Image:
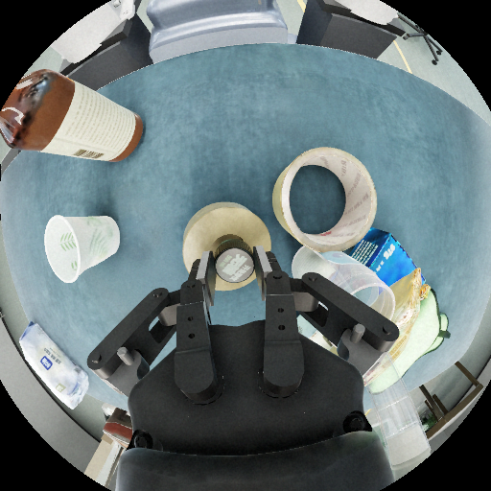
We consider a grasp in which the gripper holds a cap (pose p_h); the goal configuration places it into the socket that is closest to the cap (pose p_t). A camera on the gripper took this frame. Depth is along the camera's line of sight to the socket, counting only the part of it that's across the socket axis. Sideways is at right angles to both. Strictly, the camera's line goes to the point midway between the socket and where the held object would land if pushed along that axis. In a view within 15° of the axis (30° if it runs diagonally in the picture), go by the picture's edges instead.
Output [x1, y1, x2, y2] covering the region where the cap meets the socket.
[180, 210, 280, 310]
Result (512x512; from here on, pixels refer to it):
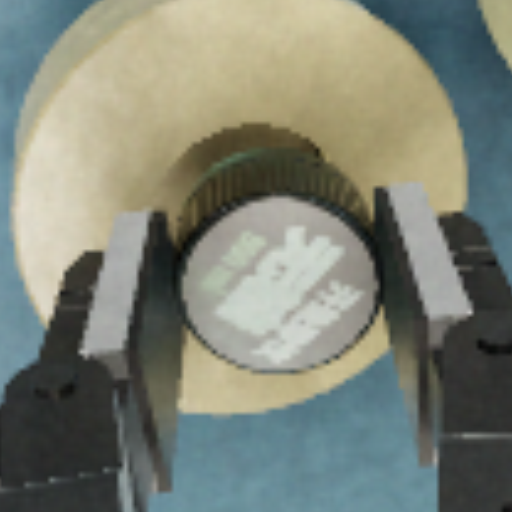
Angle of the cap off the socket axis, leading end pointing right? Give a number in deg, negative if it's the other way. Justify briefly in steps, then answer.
Leading end at (274, 238)
10 mm back along its center line: (276, 269)
If it were straight, that would be at (290, 266)
The difference has a component of 14.1 px left
At about 6.83 px/mm, that's 14.1 / 6.83 = 2.1 mm
Its tail end leans asin(2.1 / 10) = 12° that way, so its leading end points right
=> 12
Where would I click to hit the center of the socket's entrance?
(250, 219)
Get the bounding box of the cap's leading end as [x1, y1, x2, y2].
[175, 146, 373, 322]
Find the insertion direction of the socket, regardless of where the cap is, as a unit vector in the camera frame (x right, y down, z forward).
[-0.28, -0.36, 0.89]
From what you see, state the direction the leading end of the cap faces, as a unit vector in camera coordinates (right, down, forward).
[-0.08, -0.41, 0.91]
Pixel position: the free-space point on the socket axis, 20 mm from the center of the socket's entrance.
(279, 273)
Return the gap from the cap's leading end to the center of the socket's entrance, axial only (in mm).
8.8
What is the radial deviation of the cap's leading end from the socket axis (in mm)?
2.1
